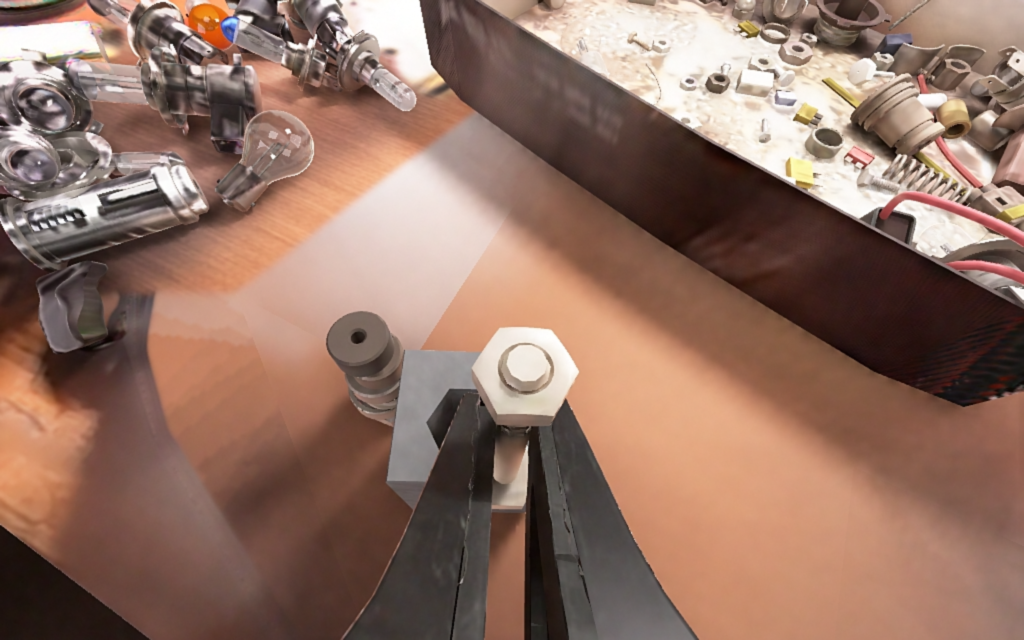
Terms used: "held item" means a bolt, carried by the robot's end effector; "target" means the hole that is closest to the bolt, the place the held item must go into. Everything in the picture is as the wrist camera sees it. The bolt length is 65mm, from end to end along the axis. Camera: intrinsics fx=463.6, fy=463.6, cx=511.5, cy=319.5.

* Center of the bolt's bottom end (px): x=503, y=476
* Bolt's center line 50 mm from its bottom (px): x=518, y=406
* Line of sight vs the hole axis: 17 degrees
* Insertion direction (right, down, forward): [-0.05, 0.49, 0.87]
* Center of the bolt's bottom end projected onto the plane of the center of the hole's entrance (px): x=503, y=476
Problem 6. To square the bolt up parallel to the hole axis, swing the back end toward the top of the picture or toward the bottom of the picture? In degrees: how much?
0 degrees
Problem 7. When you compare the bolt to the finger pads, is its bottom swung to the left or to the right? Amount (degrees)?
0 degrees
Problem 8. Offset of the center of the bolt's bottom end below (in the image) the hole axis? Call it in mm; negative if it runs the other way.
12.9
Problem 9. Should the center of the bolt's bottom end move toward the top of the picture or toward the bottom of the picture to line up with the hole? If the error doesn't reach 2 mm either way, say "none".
Up
